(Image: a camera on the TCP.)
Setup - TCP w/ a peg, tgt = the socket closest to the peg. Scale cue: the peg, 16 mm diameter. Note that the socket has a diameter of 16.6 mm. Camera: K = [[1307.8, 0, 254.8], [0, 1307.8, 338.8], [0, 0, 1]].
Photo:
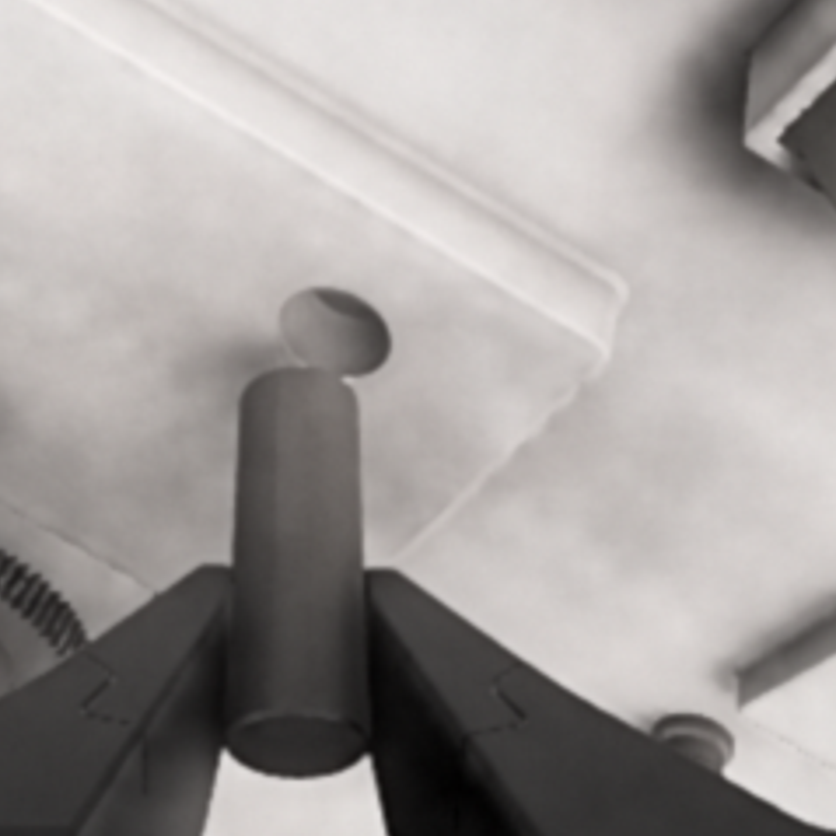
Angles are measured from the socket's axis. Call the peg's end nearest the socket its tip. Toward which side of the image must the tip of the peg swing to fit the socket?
Right
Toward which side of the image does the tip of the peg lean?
Left
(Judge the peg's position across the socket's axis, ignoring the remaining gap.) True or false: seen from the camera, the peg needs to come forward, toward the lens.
False
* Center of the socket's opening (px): (333, 334)
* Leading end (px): (298, 403)
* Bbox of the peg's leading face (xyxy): [239, 363, 358, 441]
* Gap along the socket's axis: 17.3 mm
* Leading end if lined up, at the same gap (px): (298, 416)
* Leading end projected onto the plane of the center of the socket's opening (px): (334, 321)
